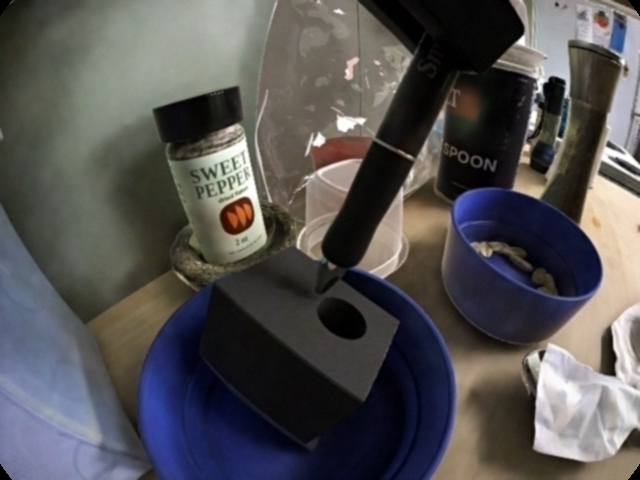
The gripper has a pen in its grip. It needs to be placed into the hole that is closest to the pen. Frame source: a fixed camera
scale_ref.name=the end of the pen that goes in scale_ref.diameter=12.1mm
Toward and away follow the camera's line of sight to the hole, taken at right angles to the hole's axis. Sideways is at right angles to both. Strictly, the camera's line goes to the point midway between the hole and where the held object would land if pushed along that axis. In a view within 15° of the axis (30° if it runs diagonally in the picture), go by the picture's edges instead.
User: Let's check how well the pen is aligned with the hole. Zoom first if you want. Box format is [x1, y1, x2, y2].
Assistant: [220, 140, 440, 360]
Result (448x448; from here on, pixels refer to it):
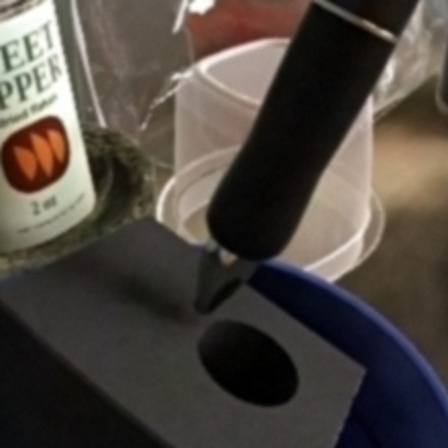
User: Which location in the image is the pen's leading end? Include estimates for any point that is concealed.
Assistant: (201, 309)
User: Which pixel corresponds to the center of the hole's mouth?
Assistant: (249, 361)
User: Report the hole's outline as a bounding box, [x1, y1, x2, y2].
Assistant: [197, 320, 298, 406]
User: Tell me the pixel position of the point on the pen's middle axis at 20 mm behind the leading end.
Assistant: (260, 201)
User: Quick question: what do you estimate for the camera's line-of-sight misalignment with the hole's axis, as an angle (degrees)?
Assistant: 52.1
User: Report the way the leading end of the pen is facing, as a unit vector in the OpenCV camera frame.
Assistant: [-0.38, 0.80, 0.46]
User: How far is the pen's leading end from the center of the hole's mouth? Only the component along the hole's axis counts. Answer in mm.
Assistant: 2.6 mm
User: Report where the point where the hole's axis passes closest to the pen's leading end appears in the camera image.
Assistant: (257, 349)
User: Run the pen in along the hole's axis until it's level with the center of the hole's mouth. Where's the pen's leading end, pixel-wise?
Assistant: (194, 321)
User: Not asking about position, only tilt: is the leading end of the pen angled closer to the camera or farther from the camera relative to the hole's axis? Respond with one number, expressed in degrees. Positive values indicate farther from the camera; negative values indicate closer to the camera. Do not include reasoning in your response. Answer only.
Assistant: 1.4
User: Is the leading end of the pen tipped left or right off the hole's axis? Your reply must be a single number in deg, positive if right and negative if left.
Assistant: 1.4
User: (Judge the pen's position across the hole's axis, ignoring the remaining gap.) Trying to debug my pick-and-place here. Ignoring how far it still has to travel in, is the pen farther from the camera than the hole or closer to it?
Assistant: Farther
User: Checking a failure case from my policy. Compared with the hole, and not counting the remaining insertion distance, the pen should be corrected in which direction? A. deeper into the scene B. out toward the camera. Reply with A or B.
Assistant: B
